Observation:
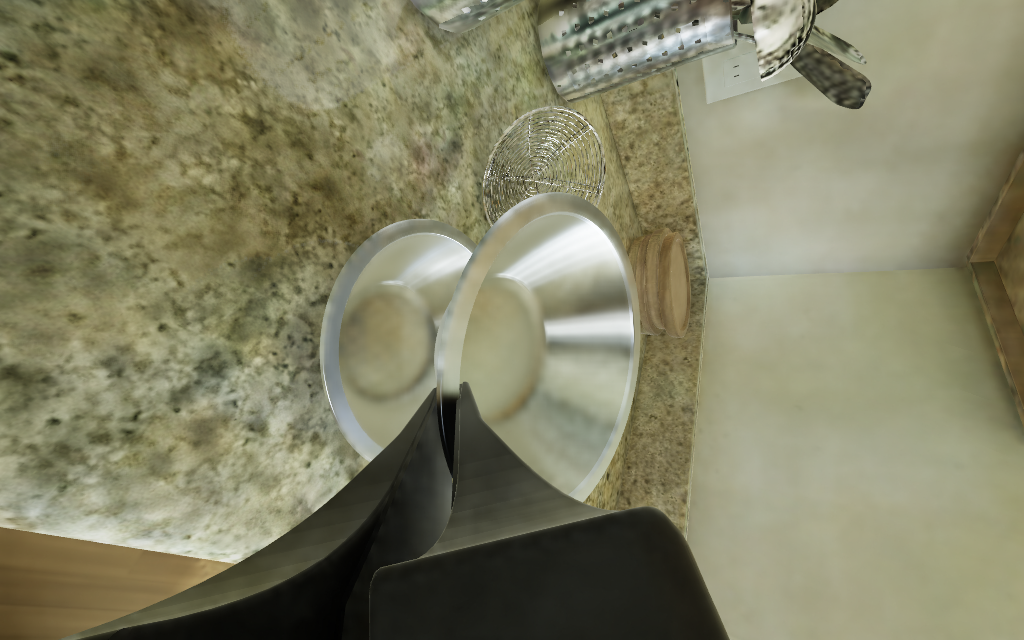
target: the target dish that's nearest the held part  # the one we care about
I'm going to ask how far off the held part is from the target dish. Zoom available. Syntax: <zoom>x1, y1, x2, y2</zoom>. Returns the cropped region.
<zoom>250, 160, 650, 560</zoom>
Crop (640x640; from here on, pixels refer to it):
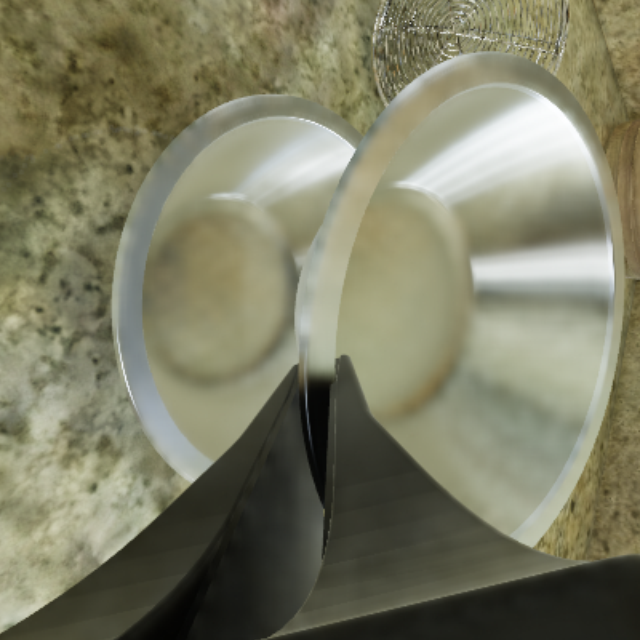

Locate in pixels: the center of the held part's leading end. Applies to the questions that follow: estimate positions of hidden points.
(388, 301)

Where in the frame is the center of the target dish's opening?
(307, 295)

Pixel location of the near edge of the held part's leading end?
(295, 296)

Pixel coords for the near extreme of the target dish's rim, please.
(142, 287)

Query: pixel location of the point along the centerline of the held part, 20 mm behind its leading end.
(435, 309)

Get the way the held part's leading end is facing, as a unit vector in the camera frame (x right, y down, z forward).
[-0.74, -0.07, 0.67]

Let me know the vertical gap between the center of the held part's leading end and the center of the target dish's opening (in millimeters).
37

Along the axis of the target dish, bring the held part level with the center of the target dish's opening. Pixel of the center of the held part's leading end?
(306, 298)

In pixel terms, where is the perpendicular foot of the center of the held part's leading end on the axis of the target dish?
(390, 298)

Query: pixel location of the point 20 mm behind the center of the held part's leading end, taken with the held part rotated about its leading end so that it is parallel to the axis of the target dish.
(441, 304)

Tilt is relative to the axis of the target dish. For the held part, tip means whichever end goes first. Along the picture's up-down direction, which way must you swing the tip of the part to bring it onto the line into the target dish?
Downward

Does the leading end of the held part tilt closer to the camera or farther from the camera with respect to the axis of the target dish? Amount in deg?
8 degrees farther

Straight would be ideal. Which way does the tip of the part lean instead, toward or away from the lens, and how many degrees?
Away from the lens, 8°

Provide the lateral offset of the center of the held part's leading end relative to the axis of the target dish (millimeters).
1

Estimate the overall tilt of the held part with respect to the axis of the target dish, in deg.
9
